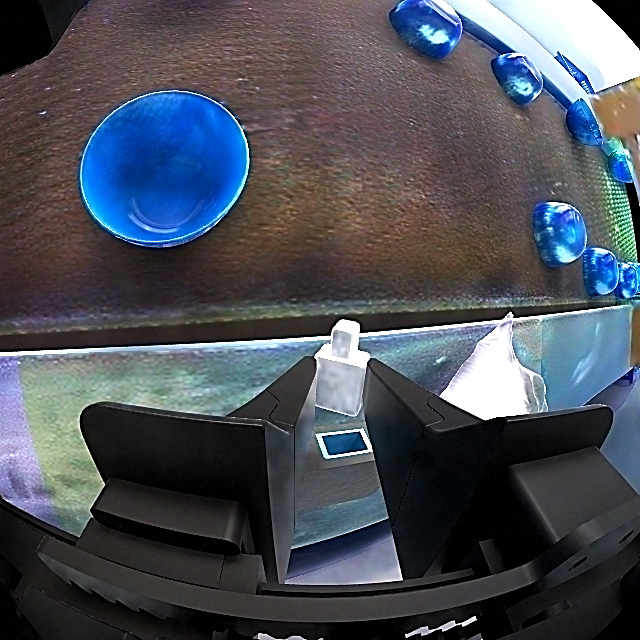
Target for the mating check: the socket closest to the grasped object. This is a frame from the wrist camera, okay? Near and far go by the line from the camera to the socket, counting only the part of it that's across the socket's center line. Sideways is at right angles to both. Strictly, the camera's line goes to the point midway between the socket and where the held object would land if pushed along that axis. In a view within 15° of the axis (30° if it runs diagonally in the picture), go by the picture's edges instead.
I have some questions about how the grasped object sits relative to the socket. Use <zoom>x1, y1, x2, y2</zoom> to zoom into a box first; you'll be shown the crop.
<zoom>170, 340, 380, 550</zoom>
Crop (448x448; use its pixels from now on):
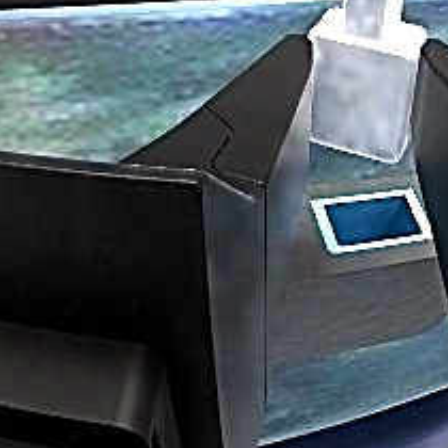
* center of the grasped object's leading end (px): [357, 139]
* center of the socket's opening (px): [373, 219]
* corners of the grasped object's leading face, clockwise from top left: [321, 112], [412, 136], [398, 167], [301, 140]
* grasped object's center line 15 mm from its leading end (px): [365, 65]
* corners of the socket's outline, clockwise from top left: [322, 204], [405, 194], [423, 234], [338, 247]
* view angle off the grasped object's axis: 52 degrees
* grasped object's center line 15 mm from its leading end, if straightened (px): [385, 77]
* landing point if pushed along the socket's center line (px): [326, 208]
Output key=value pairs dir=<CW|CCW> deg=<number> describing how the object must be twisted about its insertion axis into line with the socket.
dir=CCW deg=41
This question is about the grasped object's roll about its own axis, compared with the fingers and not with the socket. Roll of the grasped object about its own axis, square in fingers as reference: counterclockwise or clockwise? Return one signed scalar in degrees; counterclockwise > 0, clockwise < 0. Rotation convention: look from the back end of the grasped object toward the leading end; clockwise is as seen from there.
-23
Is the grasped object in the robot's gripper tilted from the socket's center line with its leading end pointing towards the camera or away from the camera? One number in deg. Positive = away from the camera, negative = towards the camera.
-4
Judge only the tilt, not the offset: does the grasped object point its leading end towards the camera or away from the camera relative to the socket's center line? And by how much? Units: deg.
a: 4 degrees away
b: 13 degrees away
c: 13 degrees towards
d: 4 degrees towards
d
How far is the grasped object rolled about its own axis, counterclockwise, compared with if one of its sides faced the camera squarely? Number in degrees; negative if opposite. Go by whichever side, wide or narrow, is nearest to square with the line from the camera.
-16
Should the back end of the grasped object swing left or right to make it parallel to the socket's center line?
right
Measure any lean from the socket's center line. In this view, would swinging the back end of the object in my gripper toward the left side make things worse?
Yes
